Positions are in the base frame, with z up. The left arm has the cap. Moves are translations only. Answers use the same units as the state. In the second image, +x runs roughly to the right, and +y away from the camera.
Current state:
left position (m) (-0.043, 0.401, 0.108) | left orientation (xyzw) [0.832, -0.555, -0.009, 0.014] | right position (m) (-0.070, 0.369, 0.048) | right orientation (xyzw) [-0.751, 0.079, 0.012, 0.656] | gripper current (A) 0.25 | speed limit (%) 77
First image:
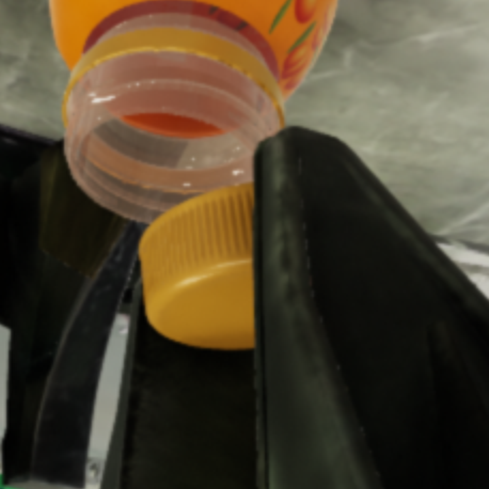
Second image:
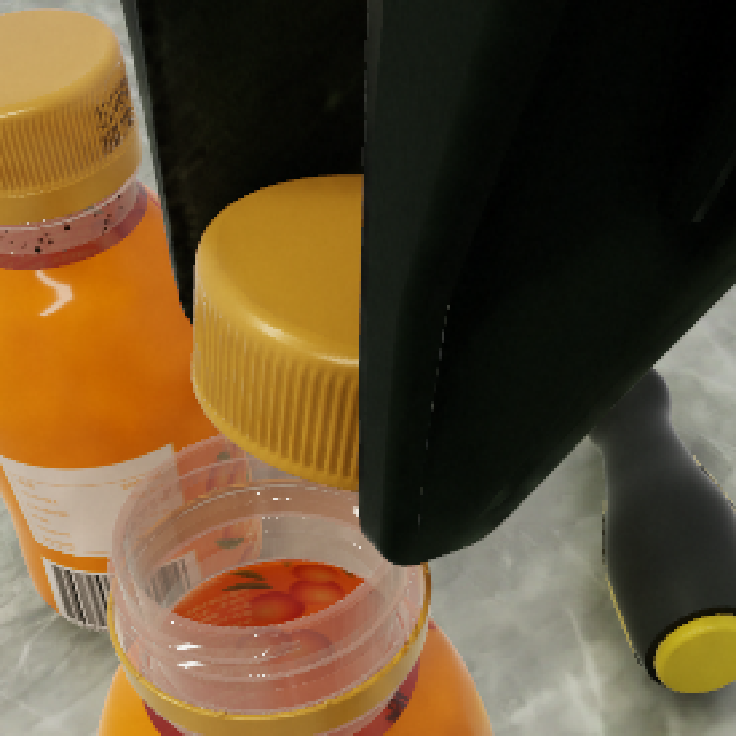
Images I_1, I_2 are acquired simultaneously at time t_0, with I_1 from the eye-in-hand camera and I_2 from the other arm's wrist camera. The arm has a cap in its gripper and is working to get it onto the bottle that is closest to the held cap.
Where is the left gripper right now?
(-0.043, 0.401, 0.108)

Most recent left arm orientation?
[0.832, -0.555, -0.009, 0.014]

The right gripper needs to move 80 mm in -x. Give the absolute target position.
(-0.150, 0.369, 0.048)

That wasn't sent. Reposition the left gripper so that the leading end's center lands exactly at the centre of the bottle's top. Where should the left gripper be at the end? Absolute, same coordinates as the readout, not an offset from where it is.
(-0.058, 0.392, 0.099)
